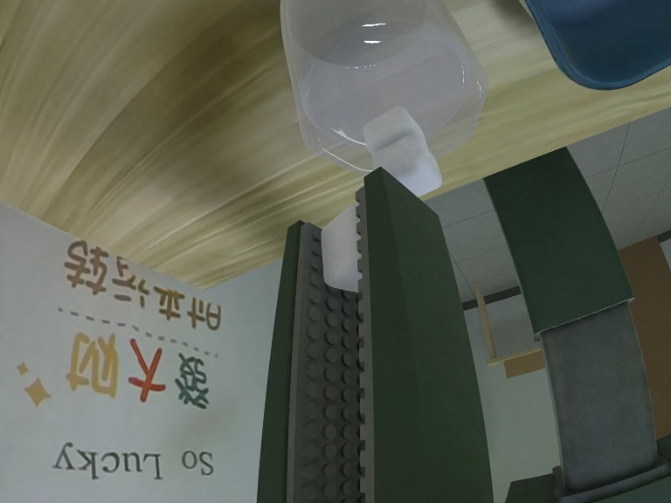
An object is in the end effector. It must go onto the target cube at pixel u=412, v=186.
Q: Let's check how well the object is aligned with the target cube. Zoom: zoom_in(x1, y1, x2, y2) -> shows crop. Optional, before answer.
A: zoom_in(230, 0, 550, 320)
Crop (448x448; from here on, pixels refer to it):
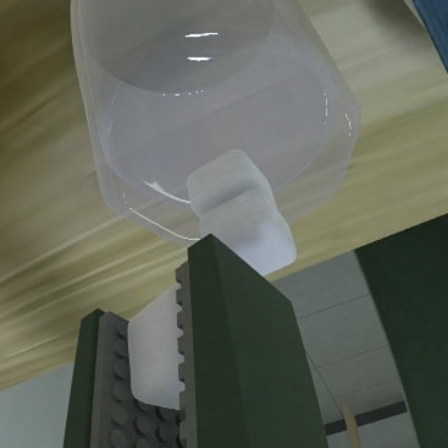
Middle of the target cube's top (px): (254, 261)
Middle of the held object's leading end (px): (176, 307)
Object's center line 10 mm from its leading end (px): (183, 358)
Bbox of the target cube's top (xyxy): [206, 227, 299, 290]
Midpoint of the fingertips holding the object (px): (186, 327)
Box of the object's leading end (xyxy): [122, 273, 232, 334]
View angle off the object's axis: 58 degrees
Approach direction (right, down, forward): [-0.09, -0.89, 0.45]
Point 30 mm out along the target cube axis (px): (288, 395)
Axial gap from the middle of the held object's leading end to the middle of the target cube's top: 14.4 mm
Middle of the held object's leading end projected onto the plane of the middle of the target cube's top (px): (166, 243)
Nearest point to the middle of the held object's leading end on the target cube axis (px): (270, 320)

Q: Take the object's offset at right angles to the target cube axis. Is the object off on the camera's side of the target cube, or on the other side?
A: the camera's side

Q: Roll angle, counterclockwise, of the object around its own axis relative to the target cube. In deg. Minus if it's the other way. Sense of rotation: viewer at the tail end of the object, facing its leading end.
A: 17

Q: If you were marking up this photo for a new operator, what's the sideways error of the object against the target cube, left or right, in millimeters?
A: Left, 16.4 mm

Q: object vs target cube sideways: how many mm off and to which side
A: 16.4 mm, left
